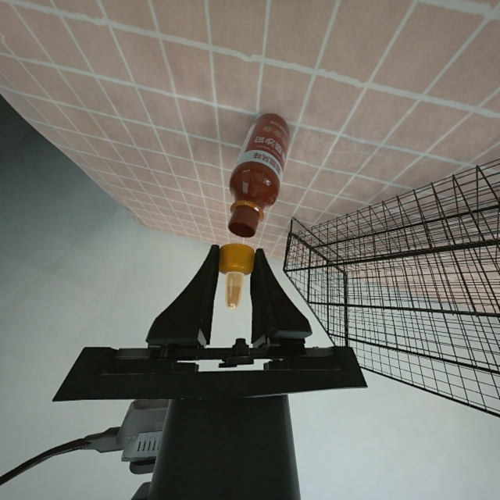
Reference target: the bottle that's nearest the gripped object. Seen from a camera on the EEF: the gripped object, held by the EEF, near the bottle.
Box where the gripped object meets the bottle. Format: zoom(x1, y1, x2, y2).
zoom(160, 190, 300, 330)
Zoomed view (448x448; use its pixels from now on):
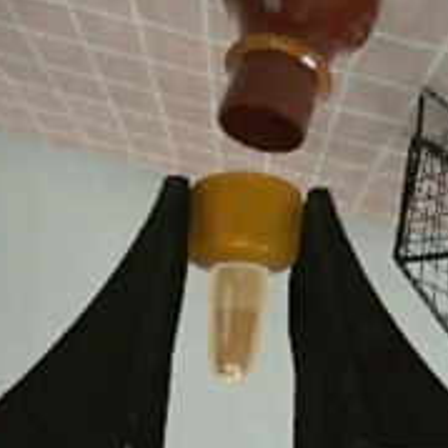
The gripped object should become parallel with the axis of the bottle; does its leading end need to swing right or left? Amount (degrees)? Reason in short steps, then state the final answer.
Leading end at (246, 195)
30 mm back along its center line: (239, 301)
If it were straight, that would be at (216, 297)
The difference has a component of 23.7 px right
At about 3.85 px/mm, that's 23.7 / 3.85 = 6.2 mm
Its tail end leans asin(6.2 / 30) = 12° that way, so its leading end points left
Answer: Right, 12°
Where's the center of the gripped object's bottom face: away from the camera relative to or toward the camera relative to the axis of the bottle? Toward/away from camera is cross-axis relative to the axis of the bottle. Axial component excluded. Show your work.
Leading end at (246, 195), bottle at (260, 129)
Gap along the axis ≈ 12.7 mm
Pushed straight on, it lands at (258, 158)
Its miss has a component of 27.7 px away from the camera
Scale that way ≈ 1.73 px/mm
Offset = 27.7 / 1.73 = 16.0 mm
Answer: Away
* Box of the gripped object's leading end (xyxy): [189, 170, 302, 216]
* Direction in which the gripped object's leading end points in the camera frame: [0.02, -0.91, 0.41]
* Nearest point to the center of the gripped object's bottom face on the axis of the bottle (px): (248, 171)
